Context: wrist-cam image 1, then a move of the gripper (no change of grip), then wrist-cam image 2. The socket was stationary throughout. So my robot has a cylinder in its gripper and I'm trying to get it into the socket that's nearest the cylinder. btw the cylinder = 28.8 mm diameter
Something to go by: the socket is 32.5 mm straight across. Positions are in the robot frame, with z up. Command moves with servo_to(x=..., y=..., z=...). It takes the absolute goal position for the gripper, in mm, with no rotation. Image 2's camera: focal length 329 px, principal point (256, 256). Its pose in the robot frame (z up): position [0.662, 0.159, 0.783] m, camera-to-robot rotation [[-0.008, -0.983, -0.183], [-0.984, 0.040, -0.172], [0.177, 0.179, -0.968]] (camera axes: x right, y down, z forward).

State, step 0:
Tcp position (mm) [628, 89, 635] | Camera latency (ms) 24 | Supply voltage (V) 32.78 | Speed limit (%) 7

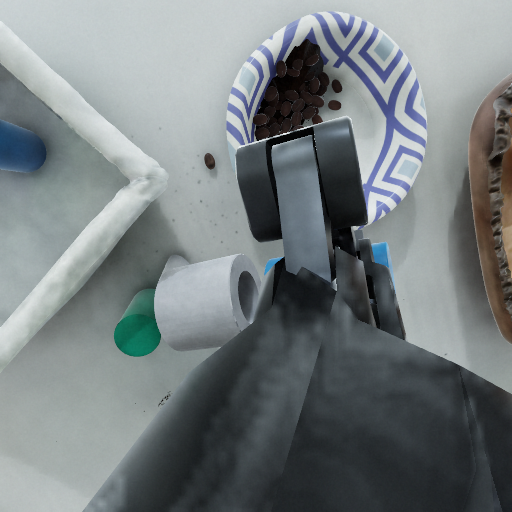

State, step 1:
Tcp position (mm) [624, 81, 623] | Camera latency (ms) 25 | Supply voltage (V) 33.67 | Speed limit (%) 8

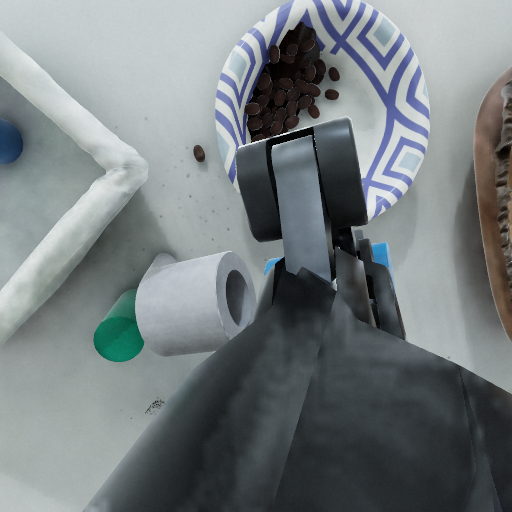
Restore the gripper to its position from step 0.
servo_to(x=628, y=89, z=635)
